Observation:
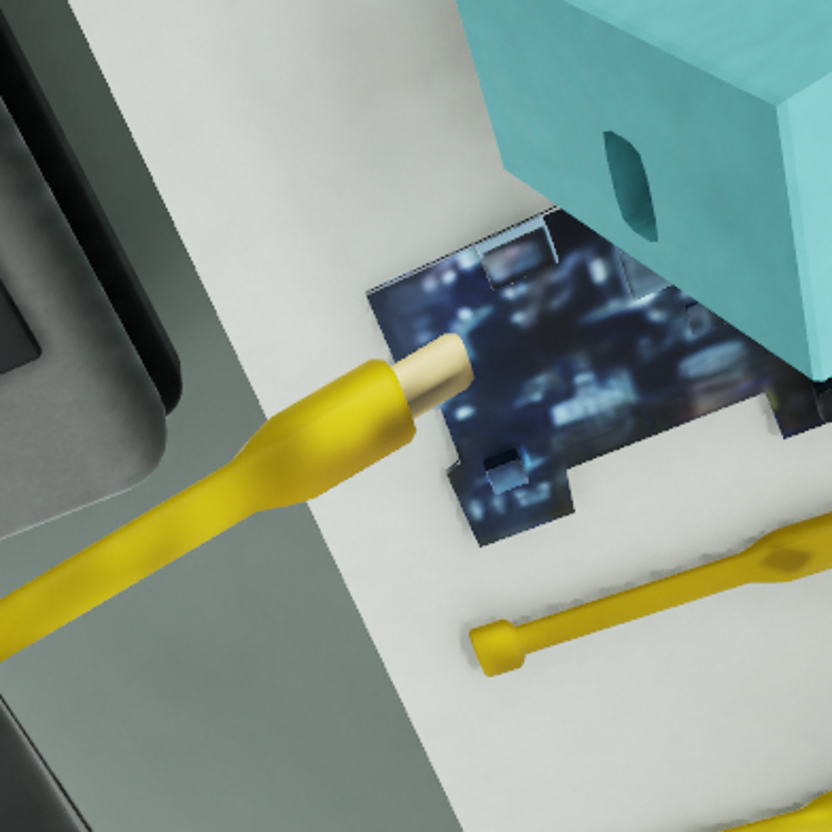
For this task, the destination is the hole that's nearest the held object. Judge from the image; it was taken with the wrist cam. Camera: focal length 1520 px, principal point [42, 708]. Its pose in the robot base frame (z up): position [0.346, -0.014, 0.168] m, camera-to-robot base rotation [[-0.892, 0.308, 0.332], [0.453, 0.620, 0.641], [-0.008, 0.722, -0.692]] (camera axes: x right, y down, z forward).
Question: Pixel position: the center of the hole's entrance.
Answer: [630, 187]
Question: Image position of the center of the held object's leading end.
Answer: [465, 356]
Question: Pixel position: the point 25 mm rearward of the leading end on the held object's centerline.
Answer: [233, 492]
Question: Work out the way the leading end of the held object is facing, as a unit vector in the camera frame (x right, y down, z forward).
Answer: [0.86, -0.50, -0.11]
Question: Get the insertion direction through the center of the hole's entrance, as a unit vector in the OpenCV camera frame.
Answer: [0.85, -0.52, -0.10]
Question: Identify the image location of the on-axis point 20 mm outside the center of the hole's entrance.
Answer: [448, 301]
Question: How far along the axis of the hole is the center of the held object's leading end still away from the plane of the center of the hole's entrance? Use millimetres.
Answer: 23 mm
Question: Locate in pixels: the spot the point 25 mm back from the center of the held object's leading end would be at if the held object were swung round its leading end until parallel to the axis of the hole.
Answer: [237, 497]
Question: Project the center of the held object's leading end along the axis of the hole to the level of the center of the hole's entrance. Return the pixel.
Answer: [677, 225]
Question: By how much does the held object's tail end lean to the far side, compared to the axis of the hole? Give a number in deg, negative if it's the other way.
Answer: 1
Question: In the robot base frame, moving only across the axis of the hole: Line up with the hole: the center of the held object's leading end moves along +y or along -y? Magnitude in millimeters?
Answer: -y, 1 mm
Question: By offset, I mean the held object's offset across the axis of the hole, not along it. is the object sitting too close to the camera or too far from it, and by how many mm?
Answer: too close to the camera, 5 mm
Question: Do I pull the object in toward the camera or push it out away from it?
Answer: Push it out away from the camera, 5 mm.
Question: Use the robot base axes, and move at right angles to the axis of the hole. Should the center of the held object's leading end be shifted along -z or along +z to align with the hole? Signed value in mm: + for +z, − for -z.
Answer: -7
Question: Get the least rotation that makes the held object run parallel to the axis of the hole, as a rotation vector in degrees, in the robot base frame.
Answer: [0, -1, 0]
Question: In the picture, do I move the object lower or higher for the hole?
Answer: Move it higher in the picture.
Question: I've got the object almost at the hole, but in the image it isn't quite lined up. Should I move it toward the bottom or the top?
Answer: top
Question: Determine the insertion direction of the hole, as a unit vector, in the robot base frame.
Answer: [-0.95, 0.00, -0.31]
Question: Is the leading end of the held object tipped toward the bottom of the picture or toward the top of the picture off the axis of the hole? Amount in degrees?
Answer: Down, 1°
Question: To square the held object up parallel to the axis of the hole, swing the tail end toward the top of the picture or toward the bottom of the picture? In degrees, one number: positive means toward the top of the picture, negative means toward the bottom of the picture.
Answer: -1
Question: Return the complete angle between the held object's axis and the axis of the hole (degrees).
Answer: 2°
